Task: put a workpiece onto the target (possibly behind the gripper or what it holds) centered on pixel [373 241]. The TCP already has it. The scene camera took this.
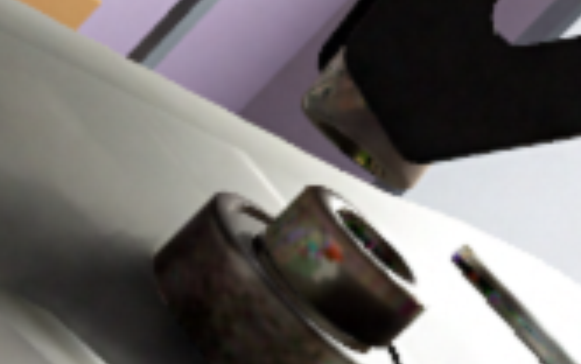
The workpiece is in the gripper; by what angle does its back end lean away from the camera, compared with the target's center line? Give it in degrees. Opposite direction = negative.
17
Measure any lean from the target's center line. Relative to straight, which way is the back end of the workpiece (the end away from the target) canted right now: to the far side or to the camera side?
Far side
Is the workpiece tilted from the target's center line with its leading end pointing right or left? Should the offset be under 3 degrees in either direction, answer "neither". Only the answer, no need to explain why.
right
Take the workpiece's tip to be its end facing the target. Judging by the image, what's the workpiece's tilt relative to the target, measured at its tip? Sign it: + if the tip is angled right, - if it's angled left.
6°
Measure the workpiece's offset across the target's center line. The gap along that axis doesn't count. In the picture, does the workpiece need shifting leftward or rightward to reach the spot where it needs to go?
It needs shifting rightward.
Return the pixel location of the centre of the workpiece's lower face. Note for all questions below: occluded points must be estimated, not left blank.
(352, 149)
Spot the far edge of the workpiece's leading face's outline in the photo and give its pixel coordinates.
(348, 159)
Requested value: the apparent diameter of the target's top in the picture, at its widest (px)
171 px
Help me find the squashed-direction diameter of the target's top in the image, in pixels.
31 px
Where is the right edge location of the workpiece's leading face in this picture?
(409, 194)
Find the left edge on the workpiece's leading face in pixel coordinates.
(295, 103)
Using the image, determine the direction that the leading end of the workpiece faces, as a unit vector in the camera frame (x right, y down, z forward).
[-0.61, 0.78, -0.12]
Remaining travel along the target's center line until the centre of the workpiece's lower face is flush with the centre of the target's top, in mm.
5.2 mm
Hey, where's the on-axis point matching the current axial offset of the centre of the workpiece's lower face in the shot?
(406, 208)
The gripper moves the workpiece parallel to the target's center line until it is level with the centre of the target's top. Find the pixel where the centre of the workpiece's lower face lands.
(320, 181)
